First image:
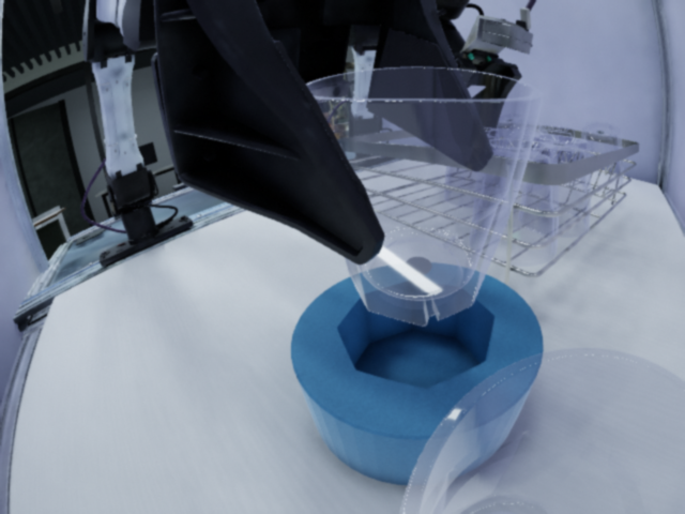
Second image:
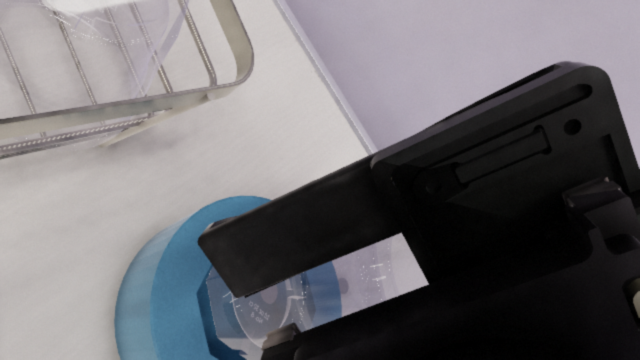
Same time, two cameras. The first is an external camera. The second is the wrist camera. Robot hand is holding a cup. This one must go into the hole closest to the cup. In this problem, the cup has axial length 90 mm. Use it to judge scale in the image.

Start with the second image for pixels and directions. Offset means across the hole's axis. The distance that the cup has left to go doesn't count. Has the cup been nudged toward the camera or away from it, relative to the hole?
Toward it
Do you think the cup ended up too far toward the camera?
Yes
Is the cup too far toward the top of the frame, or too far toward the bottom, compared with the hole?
Too far toward the top
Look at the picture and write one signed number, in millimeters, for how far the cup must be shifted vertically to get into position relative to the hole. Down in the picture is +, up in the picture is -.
+5.4 mm
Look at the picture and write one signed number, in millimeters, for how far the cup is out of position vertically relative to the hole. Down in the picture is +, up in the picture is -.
-5.4 mm
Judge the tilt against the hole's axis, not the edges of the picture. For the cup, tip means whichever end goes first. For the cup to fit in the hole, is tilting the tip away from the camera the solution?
Yes
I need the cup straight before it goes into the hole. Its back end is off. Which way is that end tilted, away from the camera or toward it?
Away from the camera.
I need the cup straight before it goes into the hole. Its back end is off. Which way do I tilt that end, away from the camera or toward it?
Toward the camera.
